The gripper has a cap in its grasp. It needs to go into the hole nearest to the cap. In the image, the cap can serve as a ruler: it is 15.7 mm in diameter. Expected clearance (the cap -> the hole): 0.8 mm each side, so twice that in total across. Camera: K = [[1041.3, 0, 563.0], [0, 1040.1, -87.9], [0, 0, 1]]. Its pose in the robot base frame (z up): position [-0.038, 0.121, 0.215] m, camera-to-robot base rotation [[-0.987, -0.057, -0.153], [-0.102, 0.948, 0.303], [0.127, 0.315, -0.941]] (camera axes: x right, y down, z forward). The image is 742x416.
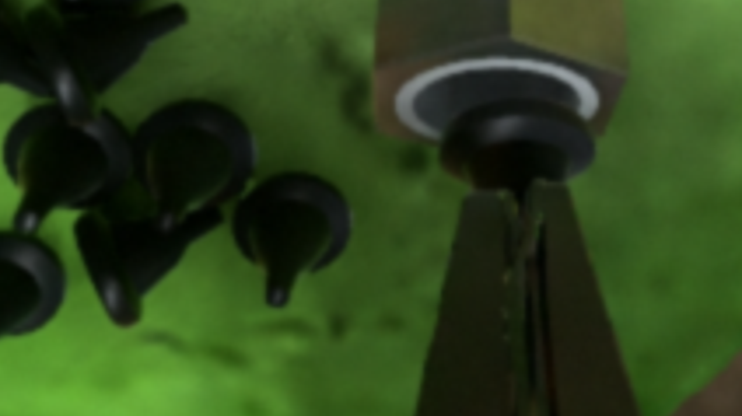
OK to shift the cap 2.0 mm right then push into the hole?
Not yet. That move goes the wrong way. Swing the cap's back end 5° to the far side, pivoting on its leading end. Shift the cap 2.0 mm left. Then slide it straight in.

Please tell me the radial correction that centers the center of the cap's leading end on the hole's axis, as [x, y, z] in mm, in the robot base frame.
[2.0, 0.1, 0.0]

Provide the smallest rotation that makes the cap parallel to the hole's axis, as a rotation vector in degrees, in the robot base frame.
[-5, 0, 0]

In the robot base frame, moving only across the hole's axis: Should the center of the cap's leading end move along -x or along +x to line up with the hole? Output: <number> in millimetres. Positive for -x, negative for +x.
-2.0

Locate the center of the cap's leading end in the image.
[516, 132]

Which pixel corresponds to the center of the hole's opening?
[497, 106]

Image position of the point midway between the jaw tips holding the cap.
[521, 240]

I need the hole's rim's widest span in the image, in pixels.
169 px

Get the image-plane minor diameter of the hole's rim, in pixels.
73 px

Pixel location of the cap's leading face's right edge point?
[594, 129]

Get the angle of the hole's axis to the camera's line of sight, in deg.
65°

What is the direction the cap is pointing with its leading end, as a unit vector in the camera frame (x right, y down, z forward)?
[-0.05, -0.76, 0.65]

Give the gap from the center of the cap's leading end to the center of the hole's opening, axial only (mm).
2.8 mm

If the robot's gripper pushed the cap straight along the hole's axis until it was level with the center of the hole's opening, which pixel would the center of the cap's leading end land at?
[516, 106]

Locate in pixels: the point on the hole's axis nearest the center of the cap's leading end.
[497, 131]

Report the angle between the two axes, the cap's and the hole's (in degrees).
5°
